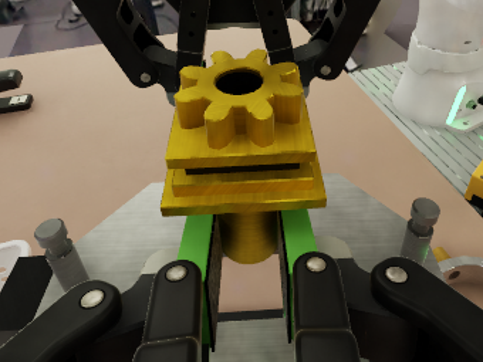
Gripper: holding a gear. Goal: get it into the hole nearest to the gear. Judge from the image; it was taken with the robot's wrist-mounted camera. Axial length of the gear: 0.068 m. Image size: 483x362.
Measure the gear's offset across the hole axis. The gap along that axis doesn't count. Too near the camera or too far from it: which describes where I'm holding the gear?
Too near the camera.
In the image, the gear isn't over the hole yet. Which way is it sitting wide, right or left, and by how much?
Right, 2.7 mm
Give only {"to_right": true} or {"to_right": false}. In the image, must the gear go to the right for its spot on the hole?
{"to_right": false}
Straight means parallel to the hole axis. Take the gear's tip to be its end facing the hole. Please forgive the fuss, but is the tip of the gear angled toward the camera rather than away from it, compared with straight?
No
